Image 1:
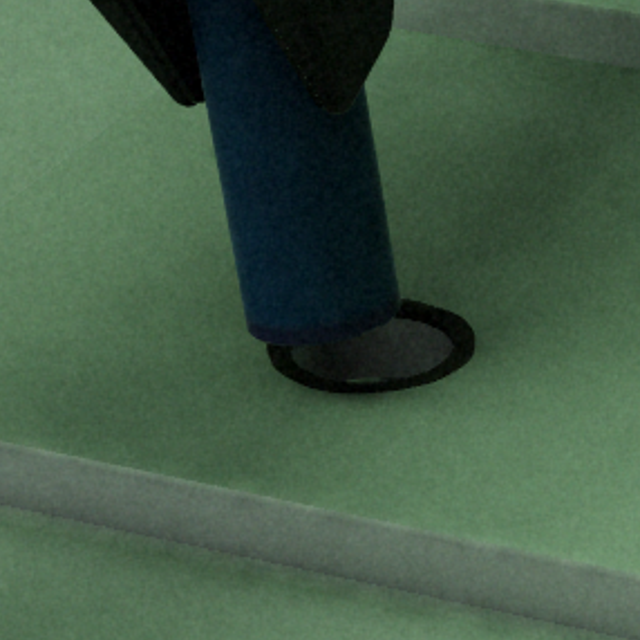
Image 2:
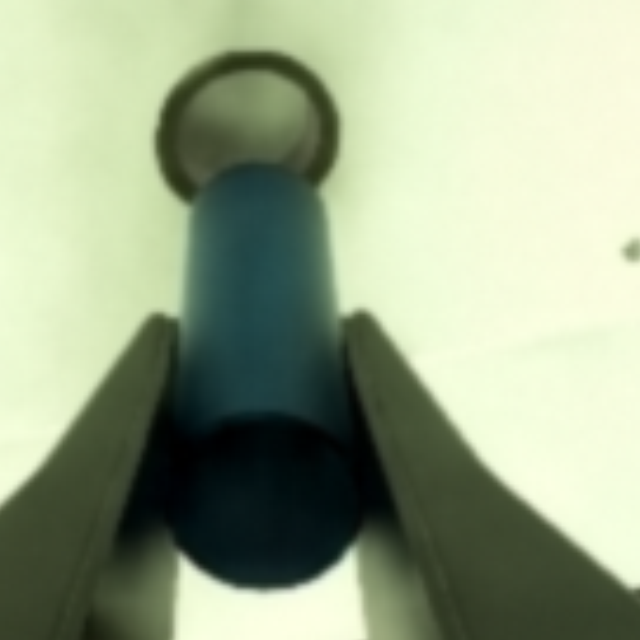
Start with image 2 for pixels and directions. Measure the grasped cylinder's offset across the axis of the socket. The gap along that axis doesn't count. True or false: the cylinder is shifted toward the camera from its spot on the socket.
False
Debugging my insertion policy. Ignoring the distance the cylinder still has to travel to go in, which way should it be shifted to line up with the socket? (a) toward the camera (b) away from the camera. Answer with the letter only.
a
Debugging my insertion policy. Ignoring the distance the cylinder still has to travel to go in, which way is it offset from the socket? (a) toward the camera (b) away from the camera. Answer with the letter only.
b
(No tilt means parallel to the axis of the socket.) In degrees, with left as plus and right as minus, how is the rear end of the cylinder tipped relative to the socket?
+8°
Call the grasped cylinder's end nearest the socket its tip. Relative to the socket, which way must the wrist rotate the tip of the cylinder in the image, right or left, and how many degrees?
Left, 8 degrees
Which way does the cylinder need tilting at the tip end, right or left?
Left
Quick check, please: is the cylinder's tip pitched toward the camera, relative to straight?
No
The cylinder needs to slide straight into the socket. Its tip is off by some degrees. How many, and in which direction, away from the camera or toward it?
4 degrees, away from the camera.
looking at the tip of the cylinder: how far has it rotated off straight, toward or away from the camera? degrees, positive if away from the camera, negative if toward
+4°
